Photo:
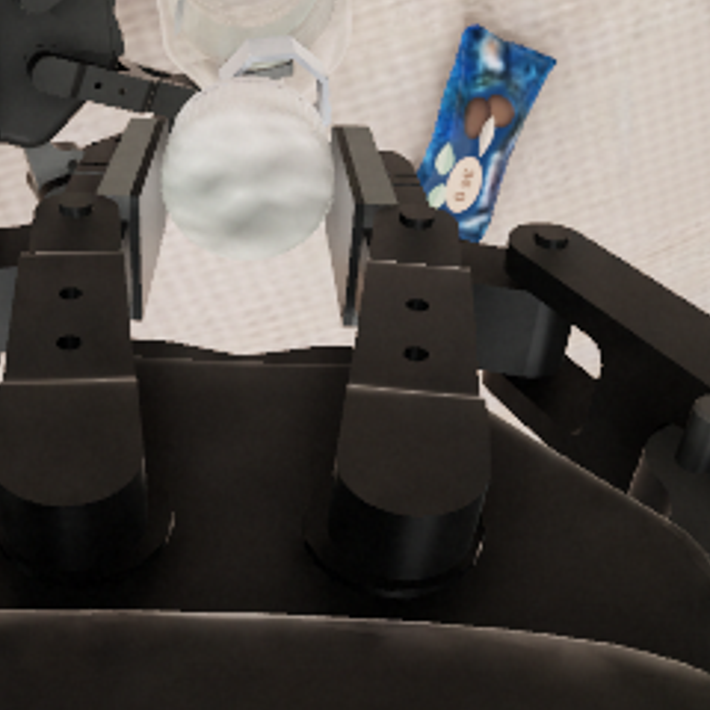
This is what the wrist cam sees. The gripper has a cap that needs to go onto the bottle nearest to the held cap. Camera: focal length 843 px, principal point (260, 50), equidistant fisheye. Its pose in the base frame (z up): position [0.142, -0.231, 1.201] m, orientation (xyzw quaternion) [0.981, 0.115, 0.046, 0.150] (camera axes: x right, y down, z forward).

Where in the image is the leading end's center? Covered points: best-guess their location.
(248, 151)
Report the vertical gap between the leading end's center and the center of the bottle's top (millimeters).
25
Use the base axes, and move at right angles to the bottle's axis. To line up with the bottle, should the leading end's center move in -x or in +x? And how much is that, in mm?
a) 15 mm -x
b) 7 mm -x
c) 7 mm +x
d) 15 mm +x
c
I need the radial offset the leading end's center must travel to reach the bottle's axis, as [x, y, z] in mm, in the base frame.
[7.1, 1.2, 0.0]
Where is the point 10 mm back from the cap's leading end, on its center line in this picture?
(247, 172)
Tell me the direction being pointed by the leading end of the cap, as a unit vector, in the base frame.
[0.06, -0.02, -1.00]
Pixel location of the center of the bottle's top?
(275, 105)
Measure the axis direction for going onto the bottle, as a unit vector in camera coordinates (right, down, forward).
[-0.06, -0.30, 0.95]
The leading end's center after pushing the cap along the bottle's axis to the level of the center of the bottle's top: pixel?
(243, 104)
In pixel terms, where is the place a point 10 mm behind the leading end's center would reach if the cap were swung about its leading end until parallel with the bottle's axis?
(251, 174)
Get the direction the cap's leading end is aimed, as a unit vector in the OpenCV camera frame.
[0.00, -0.27, 0.96]
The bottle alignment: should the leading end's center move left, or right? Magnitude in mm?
7 mm right
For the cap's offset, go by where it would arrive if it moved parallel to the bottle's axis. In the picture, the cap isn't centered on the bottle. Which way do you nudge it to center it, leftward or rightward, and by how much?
Rightward, 7 mm
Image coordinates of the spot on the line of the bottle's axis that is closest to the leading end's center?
(285, 153)
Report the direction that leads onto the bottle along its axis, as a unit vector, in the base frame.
[0.00, 0.00, -1.00]
